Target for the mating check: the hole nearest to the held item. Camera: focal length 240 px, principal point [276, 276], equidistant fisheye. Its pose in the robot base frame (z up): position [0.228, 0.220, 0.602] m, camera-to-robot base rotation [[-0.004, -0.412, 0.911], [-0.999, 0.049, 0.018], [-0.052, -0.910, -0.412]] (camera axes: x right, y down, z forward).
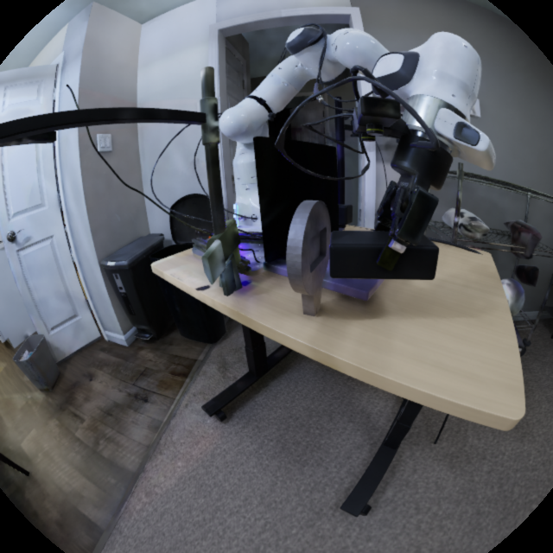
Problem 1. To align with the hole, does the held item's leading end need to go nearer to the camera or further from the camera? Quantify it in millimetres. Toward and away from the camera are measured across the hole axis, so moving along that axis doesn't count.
Hard to tell from this view: probably between 5 mm nearer and 16 mm further. I'd look again from closer, or from another side.

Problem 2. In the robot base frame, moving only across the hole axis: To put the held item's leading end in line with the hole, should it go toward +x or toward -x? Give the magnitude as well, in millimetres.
Can't tell exactly from this view: somewhere between 1 mm -x and 15 mm +x. A closer look or another angle would help.

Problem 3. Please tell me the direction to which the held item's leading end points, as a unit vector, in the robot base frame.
[0.25, 0.97, -0.04]

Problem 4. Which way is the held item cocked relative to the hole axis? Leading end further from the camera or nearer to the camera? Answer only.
nearer

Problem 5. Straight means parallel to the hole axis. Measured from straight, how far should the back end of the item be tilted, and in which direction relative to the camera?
11.4°, toward the camera

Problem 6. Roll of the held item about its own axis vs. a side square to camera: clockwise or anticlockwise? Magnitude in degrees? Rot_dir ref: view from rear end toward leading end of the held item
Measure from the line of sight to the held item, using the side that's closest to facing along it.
19.4° anticlockwise

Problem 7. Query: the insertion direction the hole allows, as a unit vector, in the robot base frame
[0.46, 0.89, 0.00]

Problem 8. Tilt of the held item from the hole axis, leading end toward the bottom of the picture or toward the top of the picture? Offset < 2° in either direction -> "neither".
down

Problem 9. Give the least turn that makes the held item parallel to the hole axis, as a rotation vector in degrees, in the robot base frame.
[2, -1, -13]
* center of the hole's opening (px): [319, 248]
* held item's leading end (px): [330, 252]
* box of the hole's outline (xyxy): [310, 226, 326, 274]
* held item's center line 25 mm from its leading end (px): [348, 252]
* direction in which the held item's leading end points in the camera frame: [-0.96, -0.02, 0.26]
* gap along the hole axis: 19 mm
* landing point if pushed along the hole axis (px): [317, 251]
